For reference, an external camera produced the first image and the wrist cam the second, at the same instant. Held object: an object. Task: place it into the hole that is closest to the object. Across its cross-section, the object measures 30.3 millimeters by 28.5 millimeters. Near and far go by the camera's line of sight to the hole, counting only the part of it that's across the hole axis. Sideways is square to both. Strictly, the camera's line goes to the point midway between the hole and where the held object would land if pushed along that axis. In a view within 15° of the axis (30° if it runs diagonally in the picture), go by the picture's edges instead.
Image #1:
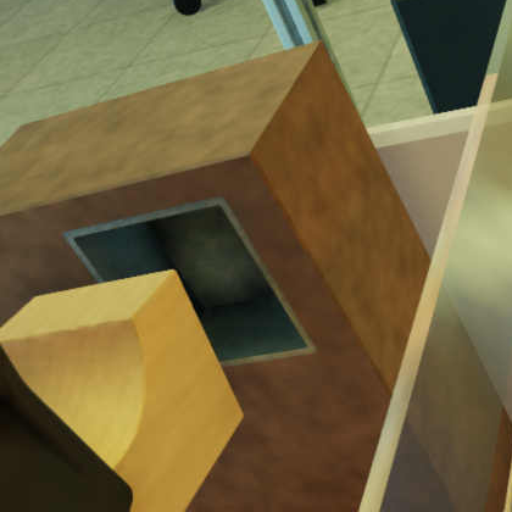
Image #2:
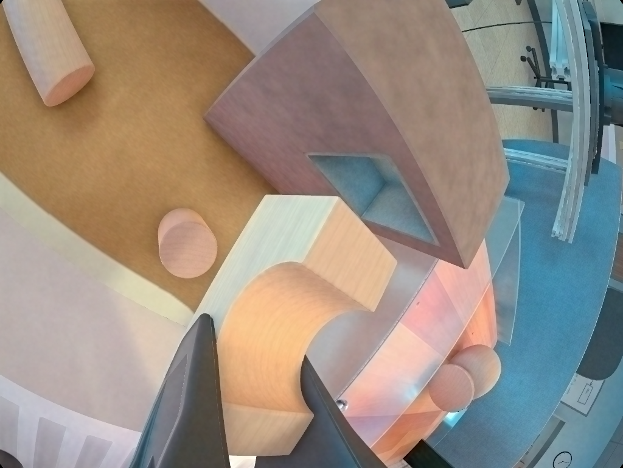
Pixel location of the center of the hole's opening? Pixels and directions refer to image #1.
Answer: [192, 293]
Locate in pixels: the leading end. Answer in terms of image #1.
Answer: [141, 356]
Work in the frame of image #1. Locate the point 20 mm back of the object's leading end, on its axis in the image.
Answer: [80, 428]
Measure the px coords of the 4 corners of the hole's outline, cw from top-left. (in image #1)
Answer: [72, 237], [220, 204], [308, 347], [168, 369]
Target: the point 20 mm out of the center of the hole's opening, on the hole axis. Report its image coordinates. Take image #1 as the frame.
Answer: [145, 372]
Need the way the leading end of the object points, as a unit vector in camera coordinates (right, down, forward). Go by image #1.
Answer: [0.19, -0.45, 0.88]
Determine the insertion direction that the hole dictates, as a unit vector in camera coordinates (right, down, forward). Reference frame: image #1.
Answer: [0.18, -0.60, 0.78]
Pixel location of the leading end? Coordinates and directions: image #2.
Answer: [330, 226]
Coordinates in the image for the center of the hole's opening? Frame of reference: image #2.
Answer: [370, 196]
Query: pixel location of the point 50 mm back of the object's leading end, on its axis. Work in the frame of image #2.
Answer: [238, 388]
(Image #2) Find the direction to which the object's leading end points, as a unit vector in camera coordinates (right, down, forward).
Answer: [0.48, -0.84, 0.24]
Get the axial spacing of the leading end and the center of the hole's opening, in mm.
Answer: 14.6 mm
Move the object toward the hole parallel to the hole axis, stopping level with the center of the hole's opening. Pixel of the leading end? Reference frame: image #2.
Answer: [361, 186]
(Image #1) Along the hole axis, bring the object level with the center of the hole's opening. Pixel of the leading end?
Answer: [175, 300]
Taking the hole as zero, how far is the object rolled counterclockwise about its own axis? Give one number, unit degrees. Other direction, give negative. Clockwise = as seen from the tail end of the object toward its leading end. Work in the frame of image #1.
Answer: -2
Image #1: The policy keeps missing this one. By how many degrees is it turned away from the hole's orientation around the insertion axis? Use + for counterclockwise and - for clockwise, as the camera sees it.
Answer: -2°
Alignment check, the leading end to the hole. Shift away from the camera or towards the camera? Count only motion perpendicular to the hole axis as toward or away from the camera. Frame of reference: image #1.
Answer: towards
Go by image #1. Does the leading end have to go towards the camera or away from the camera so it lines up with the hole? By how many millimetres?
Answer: towards, 3.8 mm
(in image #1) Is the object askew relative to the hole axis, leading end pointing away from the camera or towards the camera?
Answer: away
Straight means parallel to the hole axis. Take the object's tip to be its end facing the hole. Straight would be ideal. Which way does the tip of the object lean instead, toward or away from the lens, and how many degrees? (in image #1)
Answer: Away from the lens, 9°
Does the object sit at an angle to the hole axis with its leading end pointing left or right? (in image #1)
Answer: right
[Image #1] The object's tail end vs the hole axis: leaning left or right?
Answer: left
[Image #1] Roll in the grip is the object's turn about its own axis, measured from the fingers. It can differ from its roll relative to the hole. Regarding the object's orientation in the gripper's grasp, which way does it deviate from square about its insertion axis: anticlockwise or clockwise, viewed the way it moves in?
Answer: Clockwise
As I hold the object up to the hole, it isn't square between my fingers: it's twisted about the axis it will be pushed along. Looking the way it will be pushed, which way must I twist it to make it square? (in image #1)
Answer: Counterclockwise
